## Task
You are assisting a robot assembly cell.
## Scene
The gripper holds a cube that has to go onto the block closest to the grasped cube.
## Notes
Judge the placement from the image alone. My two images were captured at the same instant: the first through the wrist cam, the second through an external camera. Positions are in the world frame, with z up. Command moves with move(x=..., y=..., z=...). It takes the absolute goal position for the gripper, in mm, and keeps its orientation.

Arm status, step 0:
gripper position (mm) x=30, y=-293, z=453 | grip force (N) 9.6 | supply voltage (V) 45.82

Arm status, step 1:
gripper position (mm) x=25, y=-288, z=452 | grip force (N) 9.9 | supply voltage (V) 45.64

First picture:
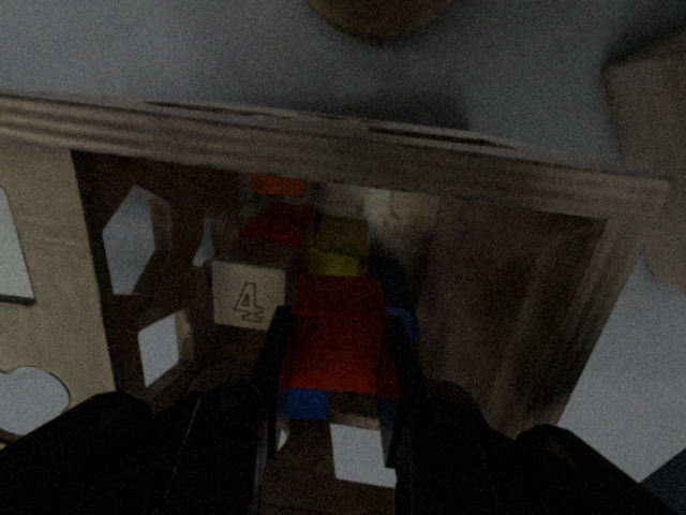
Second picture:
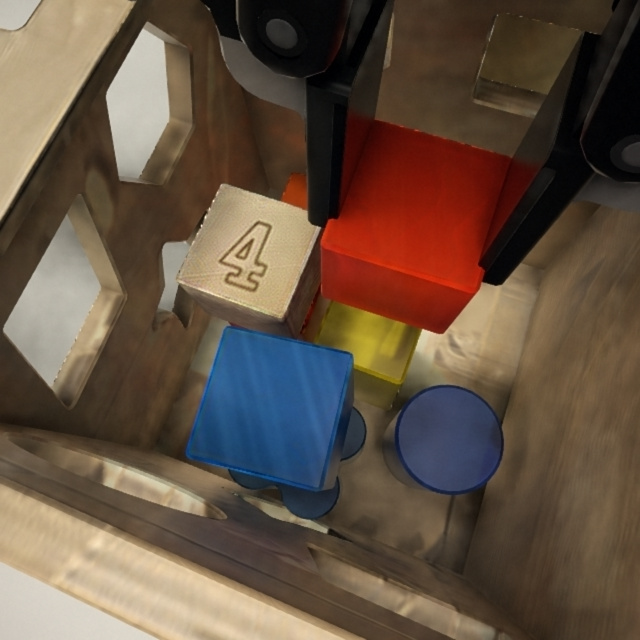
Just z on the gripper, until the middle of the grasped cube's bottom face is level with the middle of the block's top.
move(x=25, y=-288, z=417)
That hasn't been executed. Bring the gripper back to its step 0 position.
move(x=30, y=-293, z=453)
